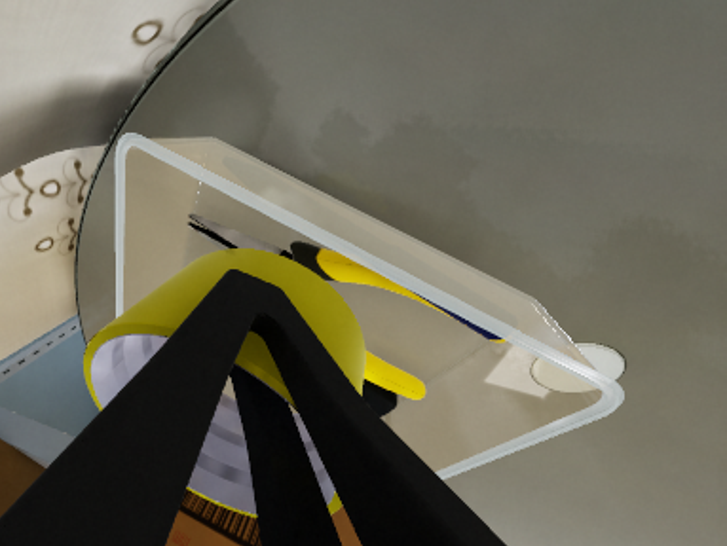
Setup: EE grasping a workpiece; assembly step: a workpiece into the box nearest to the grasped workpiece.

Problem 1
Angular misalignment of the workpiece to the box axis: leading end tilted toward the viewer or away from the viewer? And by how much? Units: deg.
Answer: 0.2° toward

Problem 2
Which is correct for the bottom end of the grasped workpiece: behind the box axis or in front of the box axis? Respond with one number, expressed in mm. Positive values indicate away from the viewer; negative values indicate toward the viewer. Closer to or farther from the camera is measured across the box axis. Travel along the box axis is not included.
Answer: -0.7

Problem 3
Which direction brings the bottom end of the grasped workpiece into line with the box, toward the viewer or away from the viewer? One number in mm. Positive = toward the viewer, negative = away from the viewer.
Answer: -0.7

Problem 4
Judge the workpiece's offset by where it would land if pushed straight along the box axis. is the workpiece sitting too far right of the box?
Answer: no

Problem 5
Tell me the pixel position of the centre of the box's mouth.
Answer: (280, 359)

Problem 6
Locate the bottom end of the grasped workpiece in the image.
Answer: (254, 348)

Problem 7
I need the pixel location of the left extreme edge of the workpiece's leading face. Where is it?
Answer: (168, 301)

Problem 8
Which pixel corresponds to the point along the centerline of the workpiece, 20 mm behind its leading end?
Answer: (234, 381)

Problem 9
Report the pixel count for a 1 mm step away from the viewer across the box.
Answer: 1.7

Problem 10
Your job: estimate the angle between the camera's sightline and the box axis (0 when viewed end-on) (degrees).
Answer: 44.0

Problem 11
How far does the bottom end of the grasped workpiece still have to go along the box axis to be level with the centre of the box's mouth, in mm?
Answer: 2.6 mm

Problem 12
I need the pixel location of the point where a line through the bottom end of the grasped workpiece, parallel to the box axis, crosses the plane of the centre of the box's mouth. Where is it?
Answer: (257, 345)
